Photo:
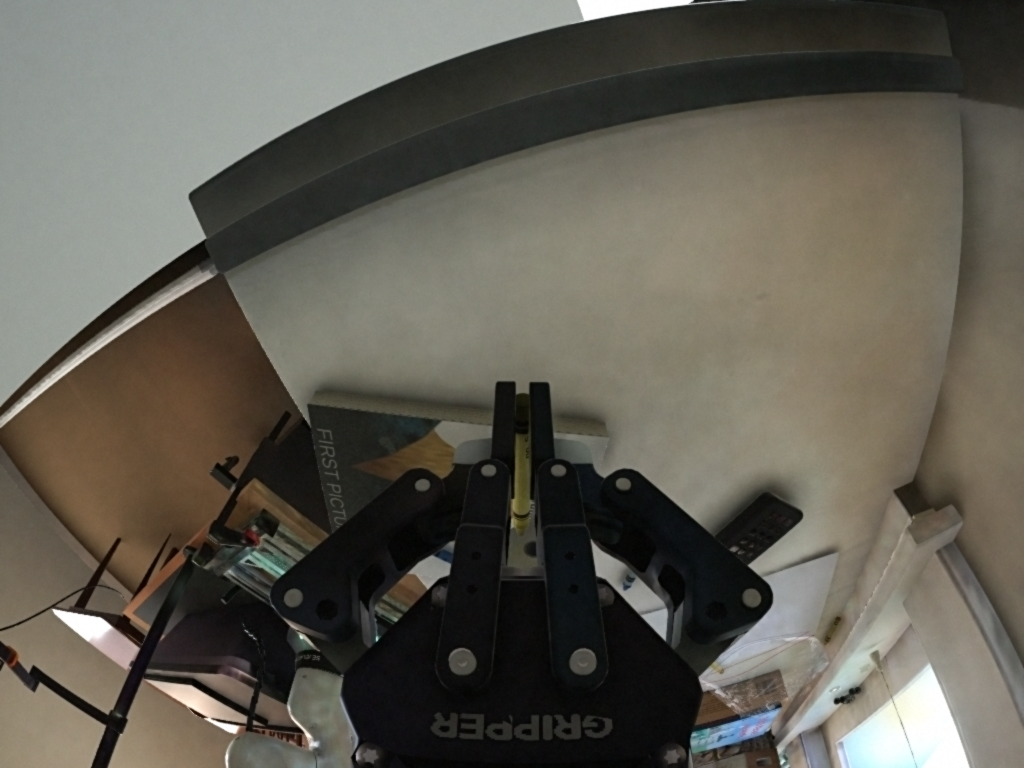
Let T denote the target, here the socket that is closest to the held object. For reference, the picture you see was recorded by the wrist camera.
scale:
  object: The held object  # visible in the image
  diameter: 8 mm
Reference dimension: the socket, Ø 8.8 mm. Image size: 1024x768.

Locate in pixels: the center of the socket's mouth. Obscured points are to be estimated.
(534, 549)
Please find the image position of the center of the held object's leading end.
(520, 534)
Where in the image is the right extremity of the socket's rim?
(543, 549)
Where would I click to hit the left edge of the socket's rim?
(525, 548)
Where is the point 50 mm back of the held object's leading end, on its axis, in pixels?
(522, 471)
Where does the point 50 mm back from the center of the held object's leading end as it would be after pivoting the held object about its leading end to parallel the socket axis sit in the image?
(522, 461)
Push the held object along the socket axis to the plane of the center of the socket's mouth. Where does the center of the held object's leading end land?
(520, 538)
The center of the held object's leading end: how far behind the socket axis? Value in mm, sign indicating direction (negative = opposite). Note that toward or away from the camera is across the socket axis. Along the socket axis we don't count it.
+6.9
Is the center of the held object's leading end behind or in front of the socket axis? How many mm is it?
behind, 6.9 mm
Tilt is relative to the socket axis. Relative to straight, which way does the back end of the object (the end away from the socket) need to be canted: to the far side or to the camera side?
Far side
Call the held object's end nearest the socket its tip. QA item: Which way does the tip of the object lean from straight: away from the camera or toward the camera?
The tip leans 7.2° away from the camera.
